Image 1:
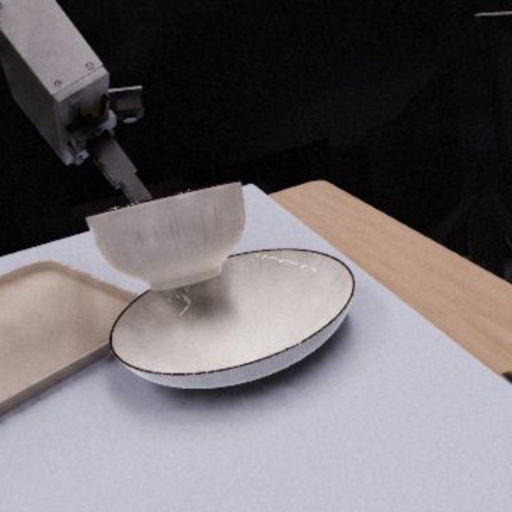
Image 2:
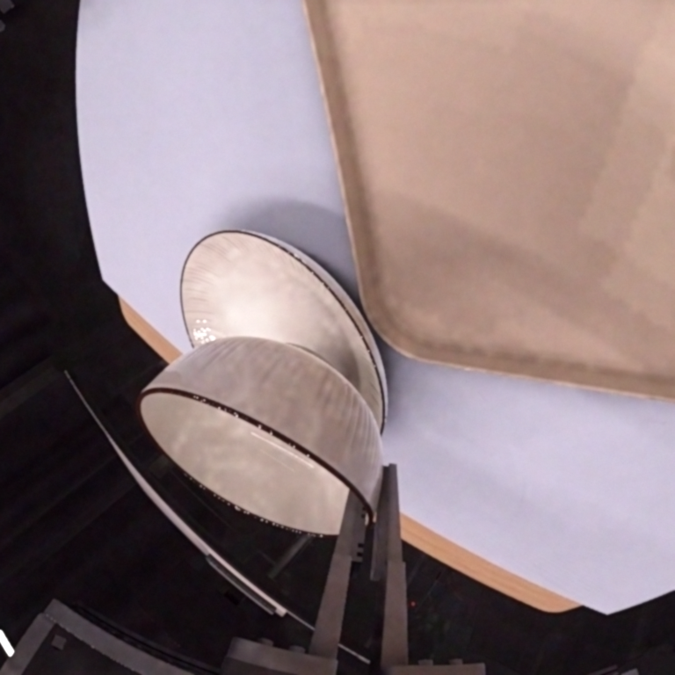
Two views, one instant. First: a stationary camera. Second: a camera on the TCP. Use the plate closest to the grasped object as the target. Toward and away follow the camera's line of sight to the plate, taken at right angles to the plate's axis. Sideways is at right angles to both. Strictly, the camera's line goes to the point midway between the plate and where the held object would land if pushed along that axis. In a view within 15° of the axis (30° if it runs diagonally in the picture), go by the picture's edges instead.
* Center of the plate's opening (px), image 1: (232, 301)
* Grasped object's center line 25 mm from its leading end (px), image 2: (280, 415)
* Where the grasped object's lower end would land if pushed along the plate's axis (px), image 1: (190, 292)
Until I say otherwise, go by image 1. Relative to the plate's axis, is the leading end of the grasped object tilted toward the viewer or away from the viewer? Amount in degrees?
16° toward
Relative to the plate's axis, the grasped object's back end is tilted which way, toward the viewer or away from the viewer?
Away
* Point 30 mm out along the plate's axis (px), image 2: (227, 391)
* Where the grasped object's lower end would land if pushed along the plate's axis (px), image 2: (310, 370)
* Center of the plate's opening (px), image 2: (261, 365)
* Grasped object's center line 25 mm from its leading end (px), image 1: (178, 249)
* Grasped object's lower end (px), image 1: (186, 281)
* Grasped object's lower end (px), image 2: (299, 379)
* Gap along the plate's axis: 10.1 mm
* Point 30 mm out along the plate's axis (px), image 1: (221, 264)
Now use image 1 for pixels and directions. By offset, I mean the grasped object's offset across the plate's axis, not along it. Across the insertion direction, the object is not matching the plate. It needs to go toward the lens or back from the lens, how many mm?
Toward the lens, 35.6 mm.
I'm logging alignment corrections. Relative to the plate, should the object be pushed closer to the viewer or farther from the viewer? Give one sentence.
It should be pushed closer to the viewer.
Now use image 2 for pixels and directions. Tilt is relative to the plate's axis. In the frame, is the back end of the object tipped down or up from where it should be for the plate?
down
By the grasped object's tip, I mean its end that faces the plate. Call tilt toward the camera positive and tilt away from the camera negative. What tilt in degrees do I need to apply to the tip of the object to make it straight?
+5°
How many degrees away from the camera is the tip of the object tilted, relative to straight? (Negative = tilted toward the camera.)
5°
